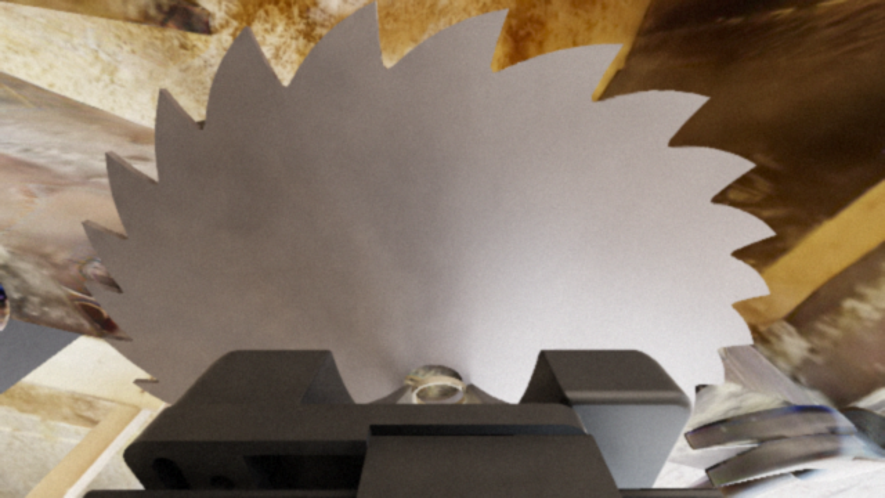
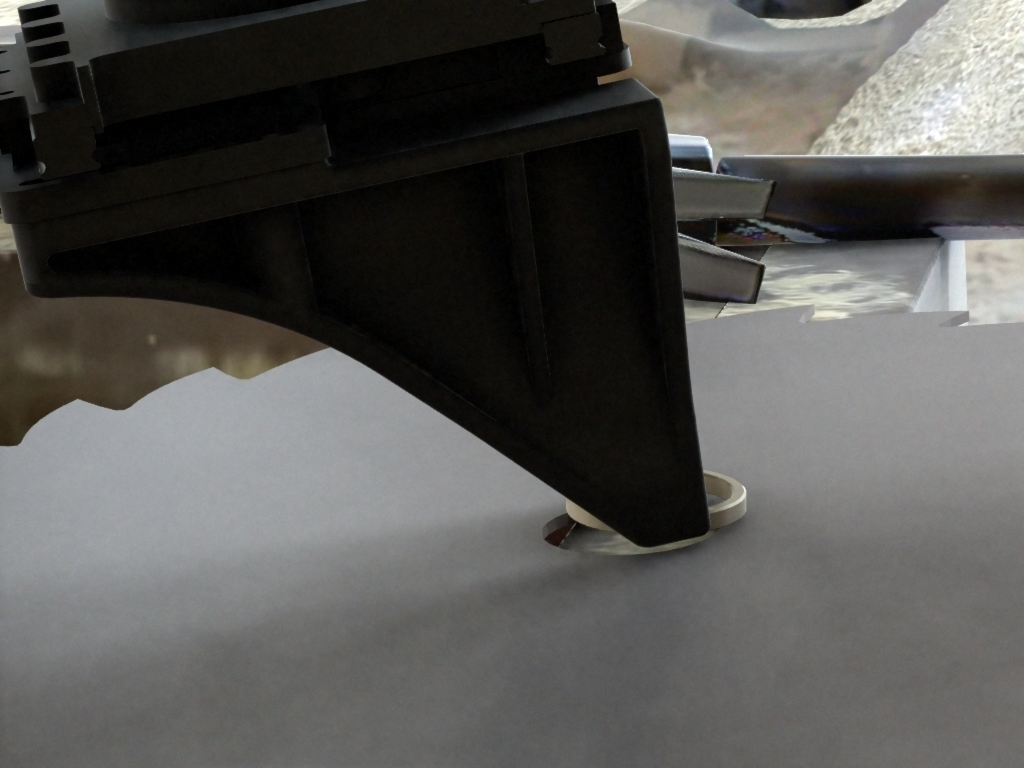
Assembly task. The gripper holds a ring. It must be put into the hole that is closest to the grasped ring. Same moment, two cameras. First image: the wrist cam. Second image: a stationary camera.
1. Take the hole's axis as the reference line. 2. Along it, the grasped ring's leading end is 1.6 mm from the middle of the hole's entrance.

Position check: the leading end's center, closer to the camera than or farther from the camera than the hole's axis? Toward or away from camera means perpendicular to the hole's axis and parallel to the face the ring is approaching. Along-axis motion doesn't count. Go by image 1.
Farther
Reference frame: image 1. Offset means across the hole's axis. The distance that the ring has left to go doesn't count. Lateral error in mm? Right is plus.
3.3 mm
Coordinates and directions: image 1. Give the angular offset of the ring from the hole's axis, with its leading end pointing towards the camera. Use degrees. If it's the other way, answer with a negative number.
3.2
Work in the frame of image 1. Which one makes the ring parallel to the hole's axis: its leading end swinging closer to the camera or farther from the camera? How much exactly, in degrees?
Farther, 3.2°
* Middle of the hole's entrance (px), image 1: (433, 383)
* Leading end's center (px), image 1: (439, 392)
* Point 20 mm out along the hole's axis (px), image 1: (432, 423)
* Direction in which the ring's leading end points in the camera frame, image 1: [0.00, -0.56, 0.83]
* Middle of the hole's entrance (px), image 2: (631, 527)
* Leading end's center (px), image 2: (656, 509)
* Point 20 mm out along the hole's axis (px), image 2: (624, 412)
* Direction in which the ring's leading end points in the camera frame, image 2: [0.01, 0.97, 0.25]
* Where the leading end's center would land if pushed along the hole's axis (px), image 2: (656, 518)
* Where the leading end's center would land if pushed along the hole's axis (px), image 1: (439, 389)
